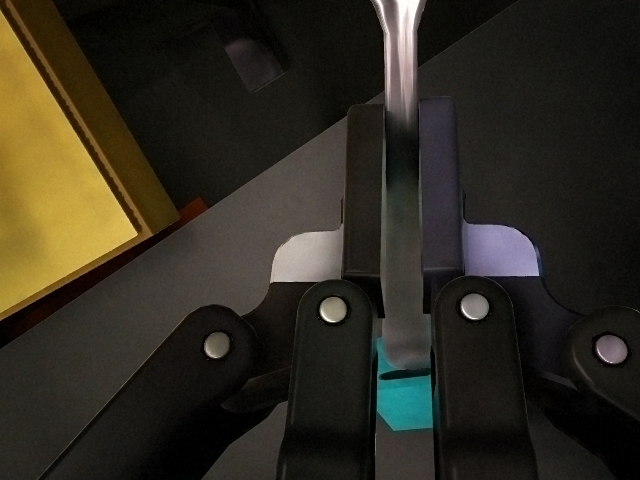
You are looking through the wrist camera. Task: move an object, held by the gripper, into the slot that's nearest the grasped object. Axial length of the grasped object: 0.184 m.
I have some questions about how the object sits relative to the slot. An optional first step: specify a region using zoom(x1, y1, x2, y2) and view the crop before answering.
zoom(300, 270, 460, 430)
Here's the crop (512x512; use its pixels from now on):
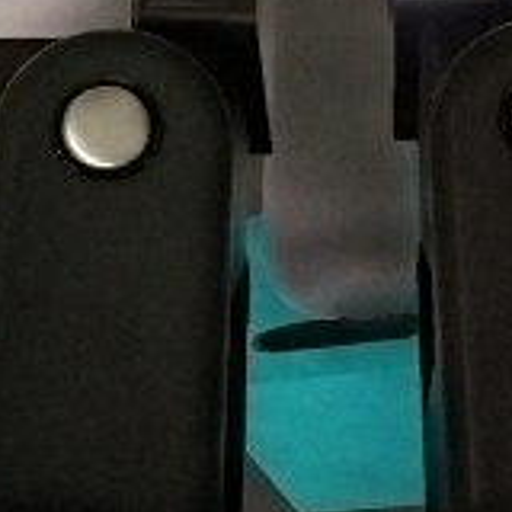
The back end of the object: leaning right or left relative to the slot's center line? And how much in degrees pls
15° right
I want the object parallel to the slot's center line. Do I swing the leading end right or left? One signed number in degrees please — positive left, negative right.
-15
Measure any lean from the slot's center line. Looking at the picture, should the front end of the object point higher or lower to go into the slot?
higher
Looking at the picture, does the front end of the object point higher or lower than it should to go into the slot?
lower
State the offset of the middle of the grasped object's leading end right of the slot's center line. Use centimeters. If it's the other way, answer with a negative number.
0.19
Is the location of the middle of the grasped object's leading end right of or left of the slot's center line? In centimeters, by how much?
0.19 cm right
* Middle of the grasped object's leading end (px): (346, 313)
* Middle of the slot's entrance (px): (337, 331)
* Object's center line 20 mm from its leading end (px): (340, 199)
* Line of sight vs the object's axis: 31°
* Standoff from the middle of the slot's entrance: 0.32 cm
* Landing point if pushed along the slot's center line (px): (355, 328)
